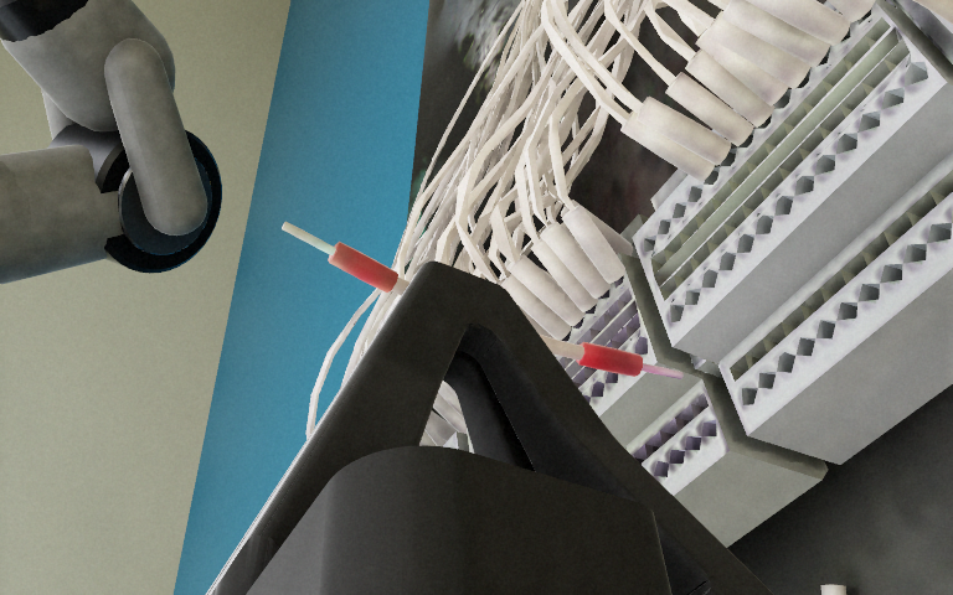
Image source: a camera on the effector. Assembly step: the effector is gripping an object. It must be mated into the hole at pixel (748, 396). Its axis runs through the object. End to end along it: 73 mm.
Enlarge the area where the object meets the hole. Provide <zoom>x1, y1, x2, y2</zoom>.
<zoom>440, 200, 790, 550</zoom>
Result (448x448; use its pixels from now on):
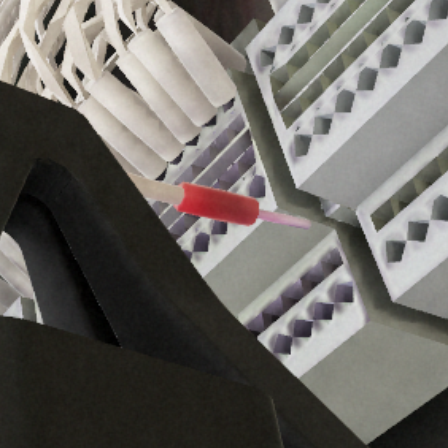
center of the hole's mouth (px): (394, 251)
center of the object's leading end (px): (308, 225)
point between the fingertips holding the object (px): (21, 109)
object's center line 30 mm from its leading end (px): (120, 156)
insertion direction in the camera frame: [0.85, 0.29, 0.44]
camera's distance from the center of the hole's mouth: 18.3 cm
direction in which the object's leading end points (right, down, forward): [0.88, 0.33, 0.35]
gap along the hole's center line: 22.4 mm
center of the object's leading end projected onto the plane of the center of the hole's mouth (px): (425, 265)
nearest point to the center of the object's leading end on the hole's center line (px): (280, 212)
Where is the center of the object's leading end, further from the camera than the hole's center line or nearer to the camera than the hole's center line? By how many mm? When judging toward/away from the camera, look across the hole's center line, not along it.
nearer, 6.6 mm
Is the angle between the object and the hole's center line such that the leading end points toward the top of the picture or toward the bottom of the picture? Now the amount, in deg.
down, 1°
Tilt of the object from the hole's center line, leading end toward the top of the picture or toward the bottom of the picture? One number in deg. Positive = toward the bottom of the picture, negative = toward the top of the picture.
1
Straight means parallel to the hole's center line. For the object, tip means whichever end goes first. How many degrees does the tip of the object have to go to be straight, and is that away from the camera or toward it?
5°, away from the camera
